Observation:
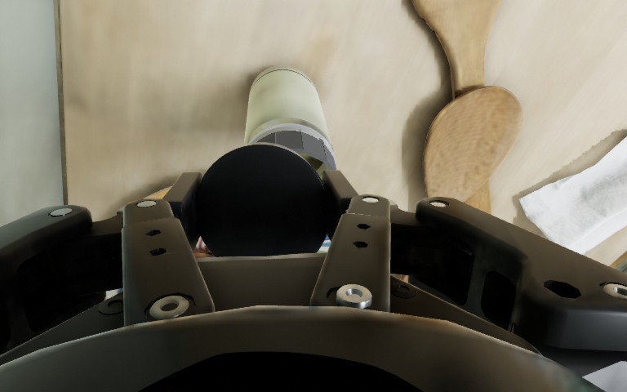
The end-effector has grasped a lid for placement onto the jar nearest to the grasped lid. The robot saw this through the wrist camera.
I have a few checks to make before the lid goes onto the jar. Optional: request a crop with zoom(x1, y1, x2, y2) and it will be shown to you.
zoom(110, 50, 400, 340)
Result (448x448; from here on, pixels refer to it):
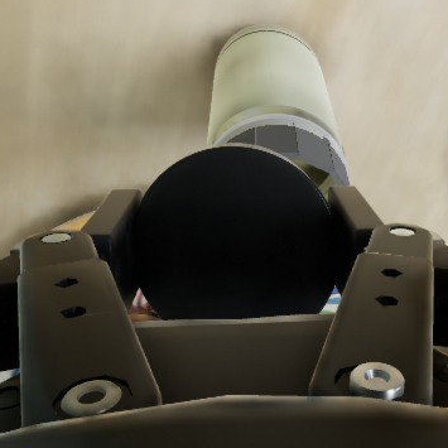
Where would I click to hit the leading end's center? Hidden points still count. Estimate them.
[239, 237]
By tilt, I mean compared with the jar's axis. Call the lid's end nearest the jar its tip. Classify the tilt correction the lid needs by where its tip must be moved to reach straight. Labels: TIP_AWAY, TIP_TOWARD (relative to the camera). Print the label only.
TIP_TOWARD
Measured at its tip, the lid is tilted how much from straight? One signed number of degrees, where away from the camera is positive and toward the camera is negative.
+27°
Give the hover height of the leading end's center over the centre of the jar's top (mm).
15.1
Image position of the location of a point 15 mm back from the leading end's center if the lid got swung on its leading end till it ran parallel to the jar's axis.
[239, 275]
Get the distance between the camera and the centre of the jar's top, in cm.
16.9 cm
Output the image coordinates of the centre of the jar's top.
[280, 217]
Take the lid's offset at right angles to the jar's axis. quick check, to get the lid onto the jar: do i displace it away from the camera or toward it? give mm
away from the camera, 5.1 mm
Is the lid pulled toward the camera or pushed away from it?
pulled
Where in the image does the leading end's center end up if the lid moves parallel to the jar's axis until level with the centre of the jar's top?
[239, 204]
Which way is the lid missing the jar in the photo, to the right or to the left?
It's missing it to the left.
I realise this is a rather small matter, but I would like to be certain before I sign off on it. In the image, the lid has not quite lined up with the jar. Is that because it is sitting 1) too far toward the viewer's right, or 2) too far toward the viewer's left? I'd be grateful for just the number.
2
